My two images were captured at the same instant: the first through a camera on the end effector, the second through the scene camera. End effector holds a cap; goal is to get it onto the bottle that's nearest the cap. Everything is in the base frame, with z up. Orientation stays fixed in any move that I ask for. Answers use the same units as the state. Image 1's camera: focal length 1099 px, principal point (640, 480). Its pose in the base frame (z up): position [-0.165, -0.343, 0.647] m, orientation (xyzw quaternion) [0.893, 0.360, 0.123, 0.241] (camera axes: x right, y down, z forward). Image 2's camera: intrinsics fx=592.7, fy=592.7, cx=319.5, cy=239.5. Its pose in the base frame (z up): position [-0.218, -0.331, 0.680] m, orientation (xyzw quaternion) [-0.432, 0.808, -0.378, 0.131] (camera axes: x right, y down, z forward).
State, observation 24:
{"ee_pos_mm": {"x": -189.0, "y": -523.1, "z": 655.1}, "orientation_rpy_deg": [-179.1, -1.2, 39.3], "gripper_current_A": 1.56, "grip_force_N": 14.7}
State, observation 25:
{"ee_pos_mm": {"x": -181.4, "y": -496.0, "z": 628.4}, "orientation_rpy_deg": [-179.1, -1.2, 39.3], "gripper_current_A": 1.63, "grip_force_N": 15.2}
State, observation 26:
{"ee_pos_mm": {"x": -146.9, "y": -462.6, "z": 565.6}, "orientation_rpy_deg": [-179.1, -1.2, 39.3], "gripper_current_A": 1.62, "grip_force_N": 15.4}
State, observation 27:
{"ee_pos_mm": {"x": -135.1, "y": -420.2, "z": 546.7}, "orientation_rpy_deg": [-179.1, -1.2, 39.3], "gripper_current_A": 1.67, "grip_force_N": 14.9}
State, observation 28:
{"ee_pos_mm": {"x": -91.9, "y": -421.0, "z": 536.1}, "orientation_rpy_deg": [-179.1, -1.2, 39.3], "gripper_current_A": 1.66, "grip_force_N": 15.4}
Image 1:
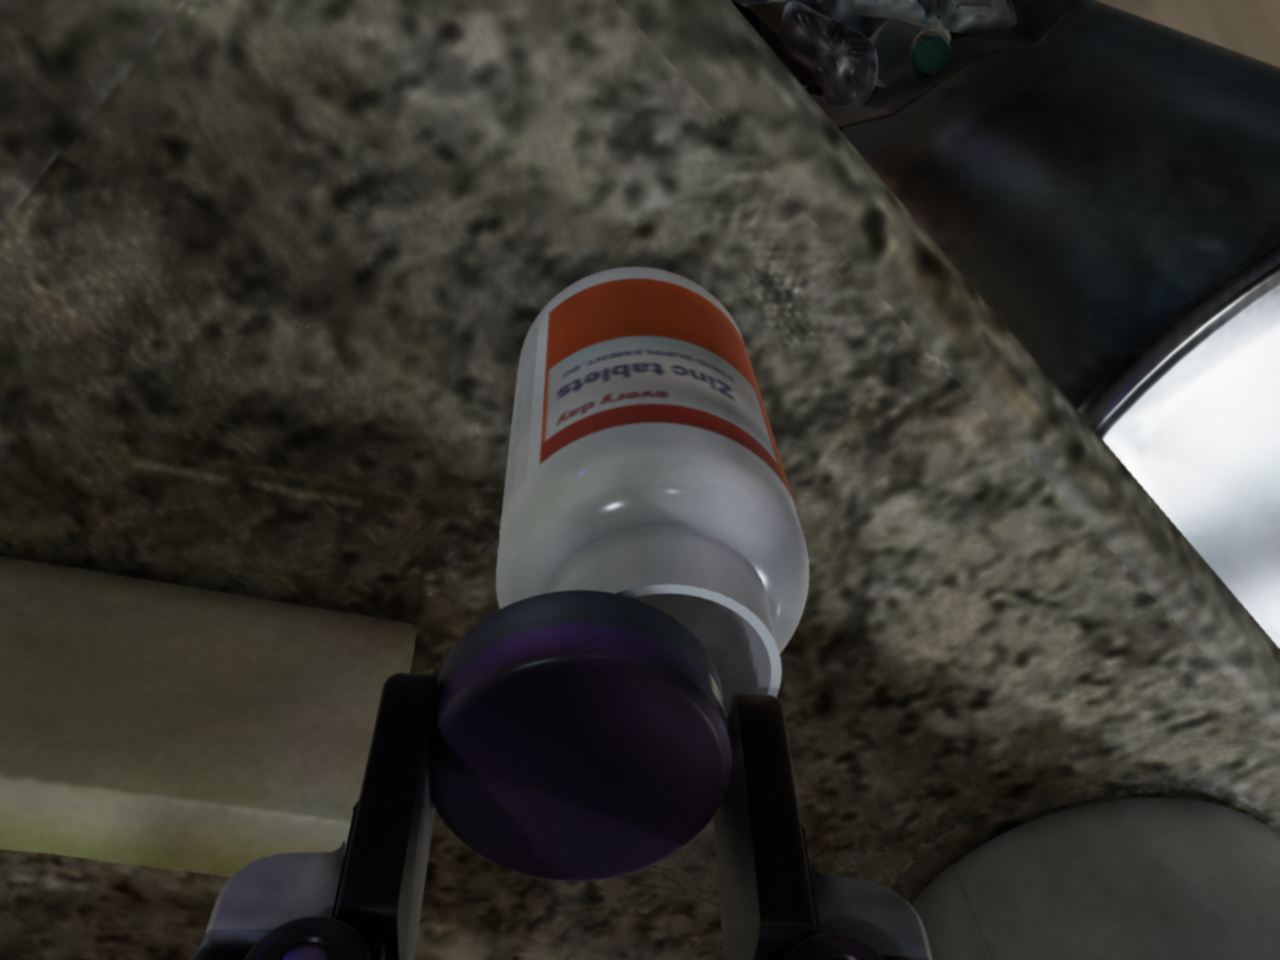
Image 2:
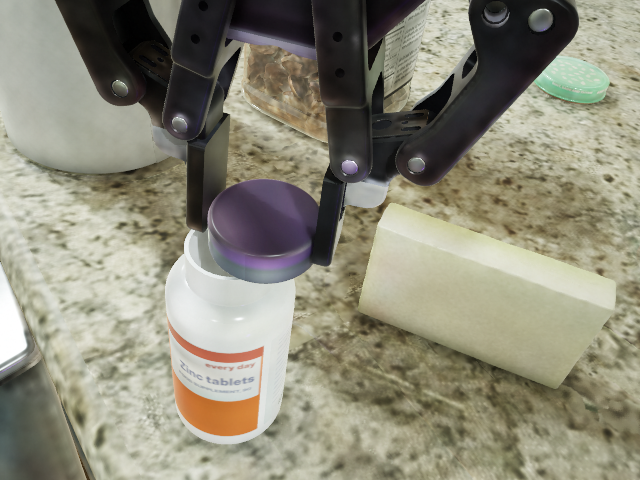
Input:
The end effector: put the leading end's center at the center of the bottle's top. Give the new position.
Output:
{"x": -83.6, "y": -412.6, "z": 531.4}
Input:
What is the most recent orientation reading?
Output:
[-179.1, -1.2, 39.3]
